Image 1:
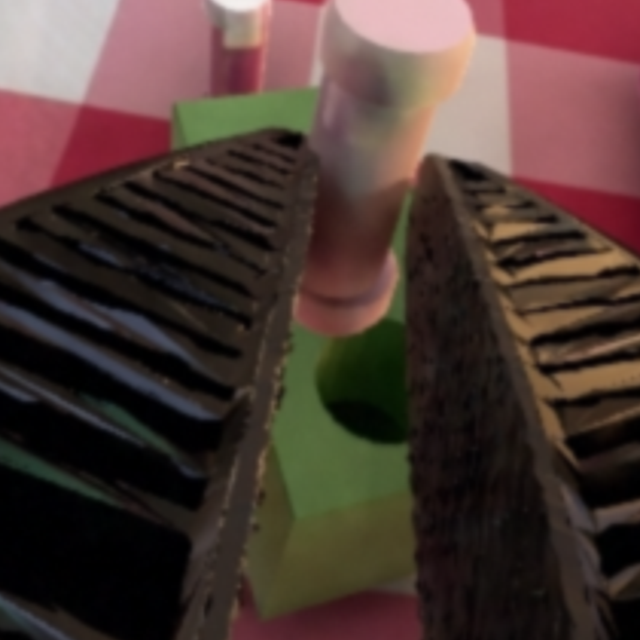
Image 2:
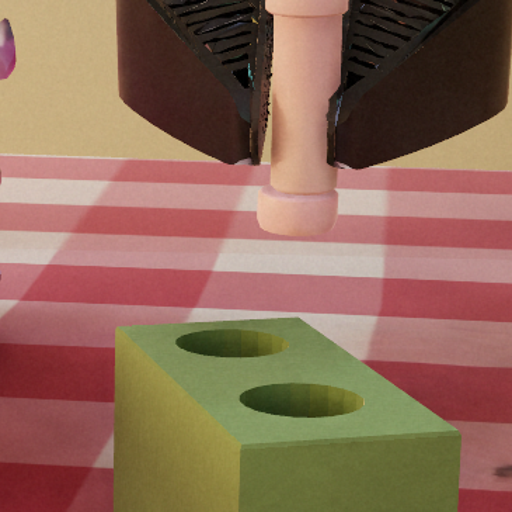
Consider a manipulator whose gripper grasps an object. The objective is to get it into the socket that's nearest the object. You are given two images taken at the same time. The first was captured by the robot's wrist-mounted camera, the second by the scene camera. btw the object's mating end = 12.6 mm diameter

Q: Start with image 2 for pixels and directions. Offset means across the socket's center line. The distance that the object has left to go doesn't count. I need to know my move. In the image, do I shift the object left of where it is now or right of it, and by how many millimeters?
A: Left of it, 10 mm
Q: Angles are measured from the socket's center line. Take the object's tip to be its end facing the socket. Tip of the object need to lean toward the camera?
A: Yes
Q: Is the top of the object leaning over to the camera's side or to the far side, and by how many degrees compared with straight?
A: To the camera's side, 3 degrees.
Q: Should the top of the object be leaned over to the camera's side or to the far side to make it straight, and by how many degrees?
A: To the far side, 3 degrees.
